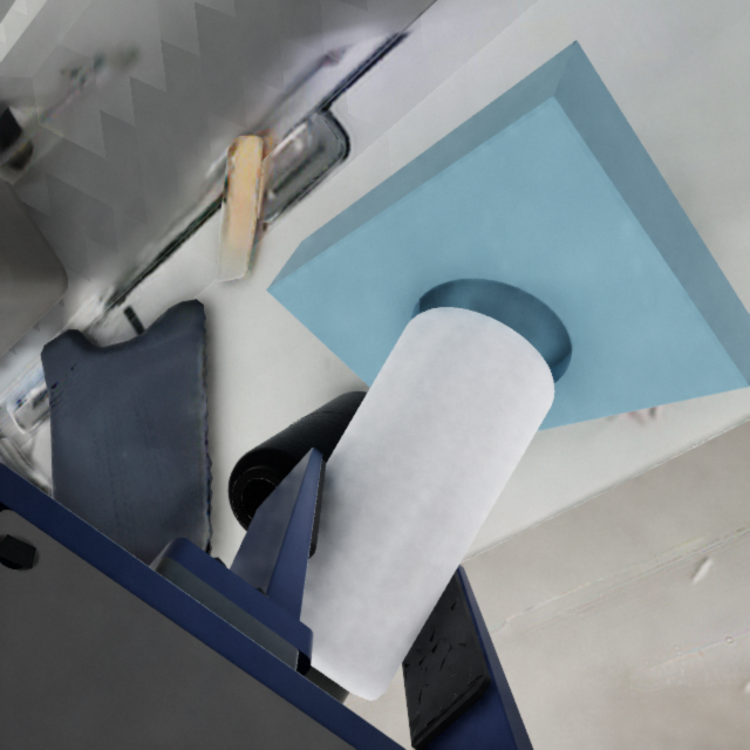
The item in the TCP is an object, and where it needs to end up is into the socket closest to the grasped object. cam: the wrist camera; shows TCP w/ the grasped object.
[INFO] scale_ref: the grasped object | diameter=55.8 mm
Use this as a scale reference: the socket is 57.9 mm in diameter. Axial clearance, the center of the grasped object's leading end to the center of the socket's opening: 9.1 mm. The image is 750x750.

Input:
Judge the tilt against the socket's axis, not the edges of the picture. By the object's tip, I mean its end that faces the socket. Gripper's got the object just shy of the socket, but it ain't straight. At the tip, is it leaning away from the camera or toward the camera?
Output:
Toward
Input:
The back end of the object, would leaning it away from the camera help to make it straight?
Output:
No
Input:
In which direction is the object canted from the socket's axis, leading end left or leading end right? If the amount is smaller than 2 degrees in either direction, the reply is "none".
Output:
Right
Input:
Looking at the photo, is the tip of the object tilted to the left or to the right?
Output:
To the right.
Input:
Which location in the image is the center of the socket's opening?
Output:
(487, 342)
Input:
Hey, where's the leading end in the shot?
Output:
(480, 359)
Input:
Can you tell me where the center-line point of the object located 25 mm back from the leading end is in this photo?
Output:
(448, 415)
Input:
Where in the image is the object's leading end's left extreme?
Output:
(413, 326)
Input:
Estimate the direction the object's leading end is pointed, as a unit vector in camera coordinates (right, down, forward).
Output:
[0.51, -0.75, 0.43]
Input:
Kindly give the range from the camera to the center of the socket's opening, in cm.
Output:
21.5 cm
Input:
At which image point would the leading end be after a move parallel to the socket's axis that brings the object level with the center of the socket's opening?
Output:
(487, 341)
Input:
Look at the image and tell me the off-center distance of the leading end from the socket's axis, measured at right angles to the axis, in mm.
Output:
0.4
